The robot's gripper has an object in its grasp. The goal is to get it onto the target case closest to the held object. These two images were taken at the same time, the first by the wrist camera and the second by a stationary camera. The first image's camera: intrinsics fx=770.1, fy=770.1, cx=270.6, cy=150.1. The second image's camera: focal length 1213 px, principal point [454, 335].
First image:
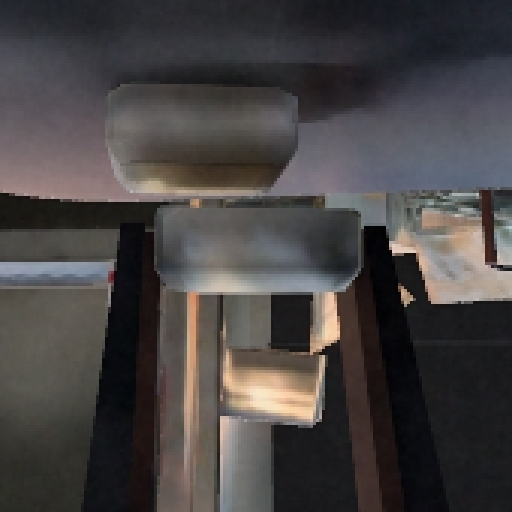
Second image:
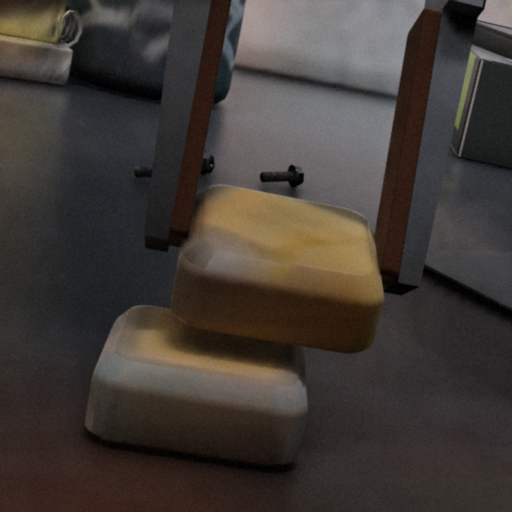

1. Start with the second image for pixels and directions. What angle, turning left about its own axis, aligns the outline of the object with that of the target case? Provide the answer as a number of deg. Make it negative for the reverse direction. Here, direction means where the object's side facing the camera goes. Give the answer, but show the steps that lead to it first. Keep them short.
Across its leading end, its midline runs from [175, 279] to [367, 313]
Matched to the target case, that would run from [175, 278] to [368, 314]
So it's rolled about 1° right
=> +1
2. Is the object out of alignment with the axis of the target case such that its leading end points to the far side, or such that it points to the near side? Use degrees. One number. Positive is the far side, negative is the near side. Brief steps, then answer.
If it were straight, the object would be seen about 73° from end-on
It's seen about 64° from end-on
Its back end leans 73 - 64 = 9° to the near side, so its leading end points to the far side
=> +9
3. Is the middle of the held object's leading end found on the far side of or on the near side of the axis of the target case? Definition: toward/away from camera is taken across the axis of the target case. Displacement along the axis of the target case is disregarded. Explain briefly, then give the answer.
The second image: leading end at [273, 297], target case at [210, 341]
The first image: leading end at [253, 208], target case at [200, 181]
Let g be the gap along the axis, d the offset away from the second image's camera, and s the offset to the right in the second image
s ≈ 8.8 mm
In the second image it looks 9.5 mm out along the axis: 0.94 g + 0.33 d - 0.01 s = 9.5
In the first image it looks 4.8 mm out along the axis: 0.98 g - 0.21 d + 0.02 s = 4.8
Solving: g = 6.8 mm, d = 9.7 mm
=> Far side
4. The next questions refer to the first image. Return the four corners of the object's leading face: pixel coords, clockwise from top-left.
[154, 205], [369, 209], [329, 211], [160, 208]
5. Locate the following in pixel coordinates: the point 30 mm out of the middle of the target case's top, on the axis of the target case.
[197, 345]
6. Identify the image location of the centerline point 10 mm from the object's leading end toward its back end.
[252, 266]
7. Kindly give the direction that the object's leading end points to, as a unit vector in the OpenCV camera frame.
[0.01, -1.00, 0.09]
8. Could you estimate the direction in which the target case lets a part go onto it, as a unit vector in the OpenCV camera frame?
[-0.01, -0.97, 0.25]
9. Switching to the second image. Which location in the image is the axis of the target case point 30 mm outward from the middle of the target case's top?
[244, 166]
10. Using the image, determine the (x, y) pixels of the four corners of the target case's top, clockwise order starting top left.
[129, 298], [298, 329], [301, 390], [106, 356]
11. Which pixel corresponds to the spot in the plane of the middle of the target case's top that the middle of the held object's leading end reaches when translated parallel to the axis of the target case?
[265, 333]
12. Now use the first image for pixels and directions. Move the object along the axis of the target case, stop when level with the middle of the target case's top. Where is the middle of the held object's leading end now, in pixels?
[253, 171]
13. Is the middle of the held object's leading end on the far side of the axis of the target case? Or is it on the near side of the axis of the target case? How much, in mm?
Near side, 8.5 mm
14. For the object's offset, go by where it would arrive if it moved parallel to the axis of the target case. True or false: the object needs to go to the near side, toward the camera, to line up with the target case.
False
